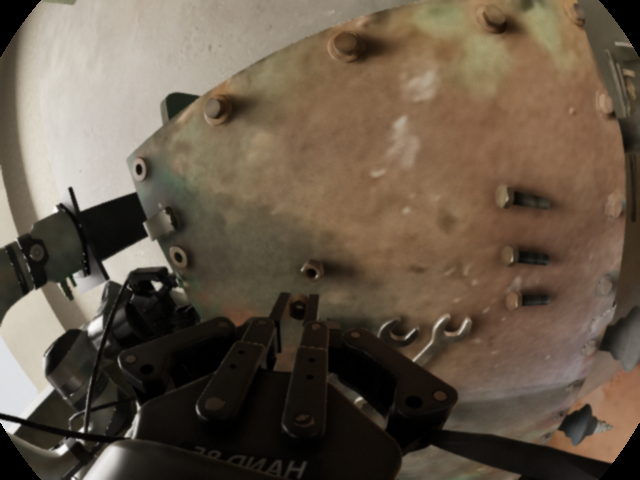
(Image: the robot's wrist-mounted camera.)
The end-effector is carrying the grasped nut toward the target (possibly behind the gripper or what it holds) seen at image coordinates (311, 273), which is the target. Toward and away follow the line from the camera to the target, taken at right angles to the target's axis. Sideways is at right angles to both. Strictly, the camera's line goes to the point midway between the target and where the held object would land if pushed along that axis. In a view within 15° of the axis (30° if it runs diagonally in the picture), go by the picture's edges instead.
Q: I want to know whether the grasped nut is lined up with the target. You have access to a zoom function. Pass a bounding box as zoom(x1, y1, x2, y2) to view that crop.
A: zoom(250, 240, 350, 340)
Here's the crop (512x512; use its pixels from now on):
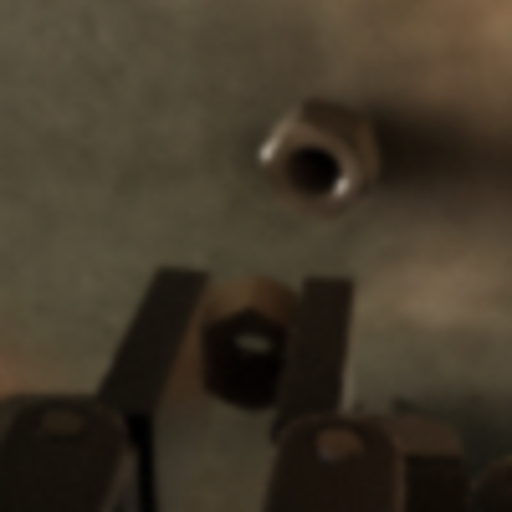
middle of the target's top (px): (314, 173)
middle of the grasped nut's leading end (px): (258, 324)
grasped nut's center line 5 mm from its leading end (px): (253, 346)
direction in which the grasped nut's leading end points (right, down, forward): [0.06, -0.35, 0.93]
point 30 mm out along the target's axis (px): (257, 290)
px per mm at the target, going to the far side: 6.0
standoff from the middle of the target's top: 26.0 mm
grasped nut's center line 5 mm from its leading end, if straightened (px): (248, 346)
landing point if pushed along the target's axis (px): (306, 220)
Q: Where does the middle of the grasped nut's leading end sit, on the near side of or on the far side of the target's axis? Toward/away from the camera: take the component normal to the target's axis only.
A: far side
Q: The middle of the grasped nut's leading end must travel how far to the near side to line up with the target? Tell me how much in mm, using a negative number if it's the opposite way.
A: 7.9
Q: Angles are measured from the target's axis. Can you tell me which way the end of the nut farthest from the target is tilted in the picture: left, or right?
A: Right
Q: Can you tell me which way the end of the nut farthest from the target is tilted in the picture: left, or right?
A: Right
